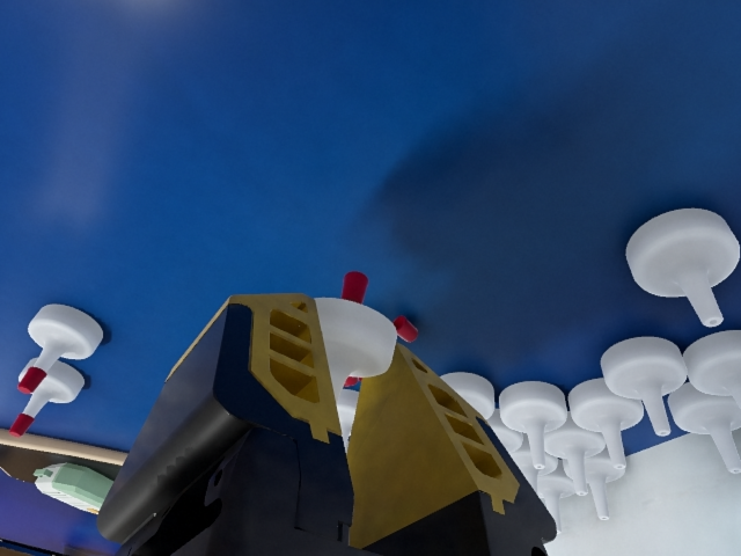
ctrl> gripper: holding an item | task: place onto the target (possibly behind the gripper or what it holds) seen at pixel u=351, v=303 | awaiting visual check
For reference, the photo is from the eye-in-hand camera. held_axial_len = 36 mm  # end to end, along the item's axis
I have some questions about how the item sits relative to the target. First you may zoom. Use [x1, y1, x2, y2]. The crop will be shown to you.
[240, 250, 400, 410]
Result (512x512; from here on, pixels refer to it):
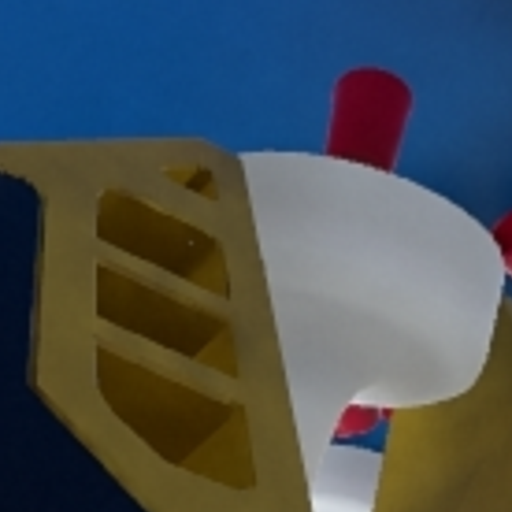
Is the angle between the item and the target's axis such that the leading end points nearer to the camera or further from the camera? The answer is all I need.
Nearer
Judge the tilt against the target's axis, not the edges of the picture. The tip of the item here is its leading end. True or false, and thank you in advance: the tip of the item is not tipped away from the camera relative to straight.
True
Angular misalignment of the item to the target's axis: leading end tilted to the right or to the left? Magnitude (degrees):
Right, 4°
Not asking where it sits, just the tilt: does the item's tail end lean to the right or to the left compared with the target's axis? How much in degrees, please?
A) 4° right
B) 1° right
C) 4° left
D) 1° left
C
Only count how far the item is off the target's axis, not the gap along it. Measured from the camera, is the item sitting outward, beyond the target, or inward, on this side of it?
Outward
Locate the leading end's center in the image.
(344, 236)
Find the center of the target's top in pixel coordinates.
(358, 169)
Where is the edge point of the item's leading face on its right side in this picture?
(503, 279)
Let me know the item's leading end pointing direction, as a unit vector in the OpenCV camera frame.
[0.23, -0.83, 0.50]
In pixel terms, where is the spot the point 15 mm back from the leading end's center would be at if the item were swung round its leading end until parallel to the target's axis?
(318, 362)
